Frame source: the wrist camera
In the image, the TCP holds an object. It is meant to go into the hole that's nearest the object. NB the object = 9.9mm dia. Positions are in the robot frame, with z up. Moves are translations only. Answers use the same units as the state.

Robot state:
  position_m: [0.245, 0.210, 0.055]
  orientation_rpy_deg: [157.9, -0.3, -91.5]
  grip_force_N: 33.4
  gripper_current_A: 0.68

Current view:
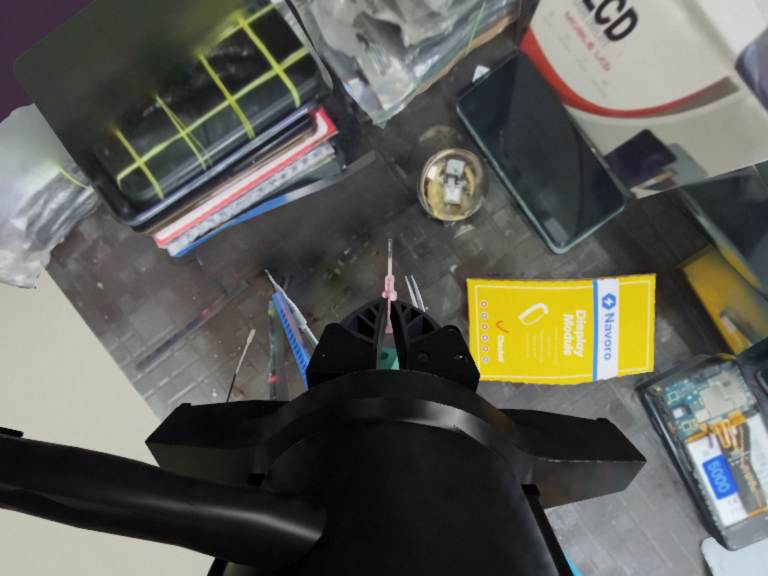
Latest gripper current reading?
0.68 A
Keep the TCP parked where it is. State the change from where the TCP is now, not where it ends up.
[0.000, 0.000, 0.000]
